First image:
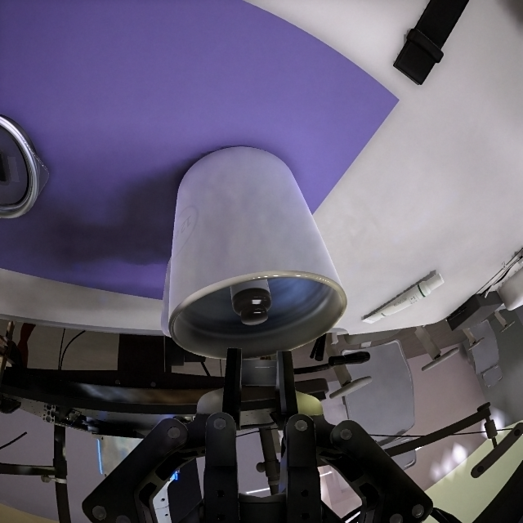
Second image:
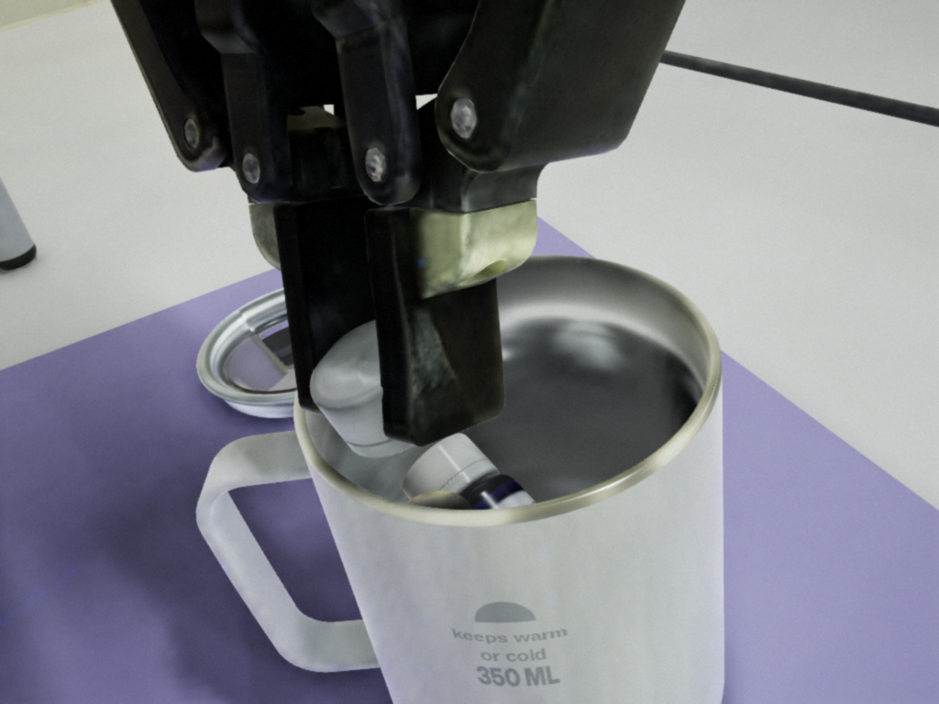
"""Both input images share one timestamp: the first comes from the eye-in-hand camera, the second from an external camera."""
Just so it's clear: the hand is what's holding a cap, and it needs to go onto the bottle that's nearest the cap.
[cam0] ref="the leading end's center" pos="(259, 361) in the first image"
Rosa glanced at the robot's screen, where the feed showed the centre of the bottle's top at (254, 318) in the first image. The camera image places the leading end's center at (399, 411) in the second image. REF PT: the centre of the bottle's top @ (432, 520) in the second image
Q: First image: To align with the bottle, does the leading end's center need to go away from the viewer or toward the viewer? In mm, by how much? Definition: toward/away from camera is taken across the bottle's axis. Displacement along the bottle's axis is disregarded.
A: 0.5 mm away
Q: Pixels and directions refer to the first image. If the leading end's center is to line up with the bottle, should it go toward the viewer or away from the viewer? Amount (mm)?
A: 0.5 mm away
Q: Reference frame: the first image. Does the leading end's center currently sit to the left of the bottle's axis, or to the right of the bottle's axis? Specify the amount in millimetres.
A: 1.5 mm left
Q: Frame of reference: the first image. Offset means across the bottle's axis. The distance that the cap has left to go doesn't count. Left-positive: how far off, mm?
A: 1.5 mm
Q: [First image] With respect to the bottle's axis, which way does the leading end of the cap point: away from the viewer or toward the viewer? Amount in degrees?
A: 14 deg toward
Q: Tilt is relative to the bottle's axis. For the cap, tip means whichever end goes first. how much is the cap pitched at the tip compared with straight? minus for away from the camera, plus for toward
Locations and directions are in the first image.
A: +14°
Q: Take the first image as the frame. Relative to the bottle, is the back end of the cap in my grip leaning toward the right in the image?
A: No
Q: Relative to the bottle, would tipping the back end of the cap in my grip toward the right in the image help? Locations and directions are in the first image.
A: Yes
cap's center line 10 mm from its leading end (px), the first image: (259, 379)
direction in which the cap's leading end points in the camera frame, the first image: [0.02, -0.90, 0.43]
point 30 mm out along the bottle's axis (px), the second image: (400, 399)
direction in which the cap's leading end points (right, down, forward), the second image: [0.44, 0.68, 0.58]
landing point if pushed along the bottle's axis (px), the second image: (427, 516)
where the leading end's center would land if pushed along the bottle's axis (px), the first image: (252, 318)
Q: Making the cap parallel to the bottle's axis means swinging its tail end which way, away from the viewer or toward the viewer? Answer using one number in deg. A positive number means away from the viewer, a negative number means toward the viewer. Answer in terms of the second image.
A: 1
